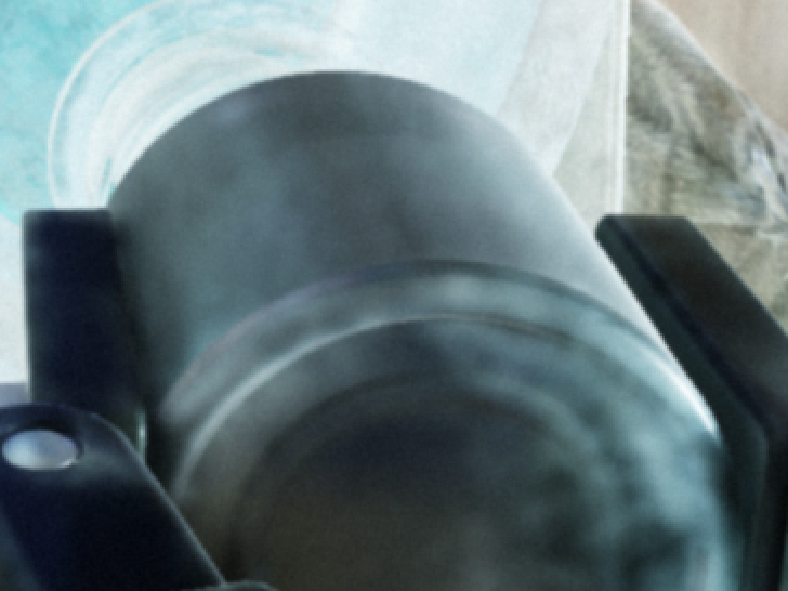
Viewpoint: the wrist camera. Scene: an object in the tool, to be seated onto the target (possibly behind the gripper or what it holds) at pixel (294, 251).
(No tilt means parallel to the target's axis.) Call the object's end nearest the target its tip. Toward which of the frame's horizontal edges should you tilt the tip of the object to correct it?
Toward the bottom edge
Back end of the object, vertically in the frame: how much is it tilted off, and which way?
9°, down
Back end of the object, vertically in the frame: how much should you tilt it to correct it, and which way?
9°, up
